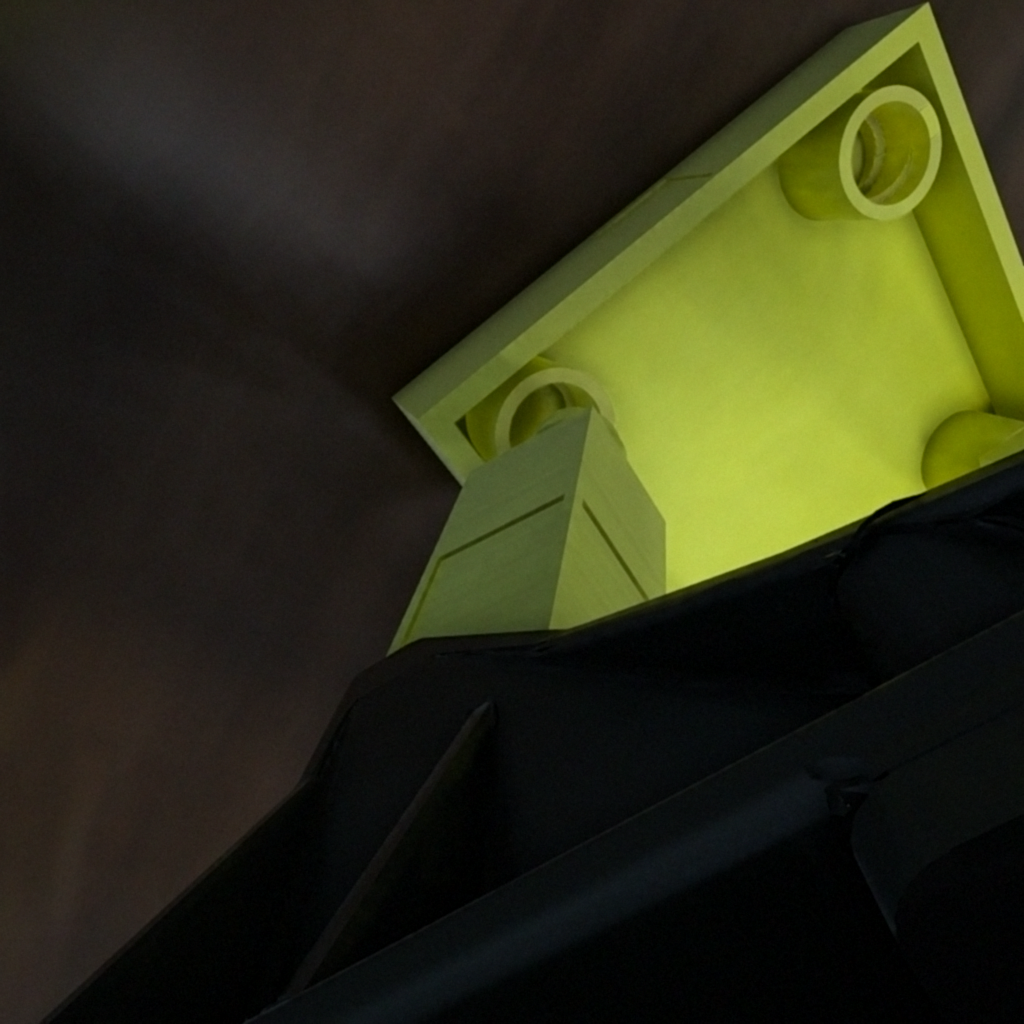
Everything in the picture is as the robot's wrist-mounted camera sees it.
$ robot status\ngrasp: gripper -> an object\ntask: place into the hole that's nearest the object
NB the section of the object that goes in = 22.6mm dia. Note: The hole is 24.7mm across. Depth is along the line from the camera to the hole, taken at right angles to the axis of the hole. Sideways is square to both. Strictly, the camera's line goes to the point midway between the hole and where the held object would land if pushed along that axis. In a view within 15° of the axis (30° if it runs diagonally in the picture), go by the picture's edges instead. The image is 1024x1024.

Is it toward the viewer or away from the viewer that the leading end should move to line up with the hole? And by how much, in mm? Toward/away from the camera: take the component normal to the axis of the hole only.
0 mm

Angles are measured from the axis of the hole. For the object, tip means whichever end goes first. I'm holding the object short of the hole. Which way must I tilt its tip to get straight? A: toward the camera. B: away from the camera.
A

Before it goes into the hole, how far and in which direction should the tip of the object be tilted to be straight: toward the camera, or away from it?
19.2° toward the camera

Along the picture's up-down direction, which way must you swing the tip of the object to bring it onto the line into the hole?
Downward
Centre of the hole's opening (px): (556,432)
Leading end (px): (577,446)
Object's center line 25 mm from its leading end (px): (566,495)
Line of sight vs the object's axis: 24.3 degrees
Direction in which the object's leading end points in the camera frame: [0.15, -0.47, 0.87]
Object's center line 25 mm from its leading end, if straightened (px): (624,473)
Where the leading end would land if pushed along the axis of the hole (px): (557,435)
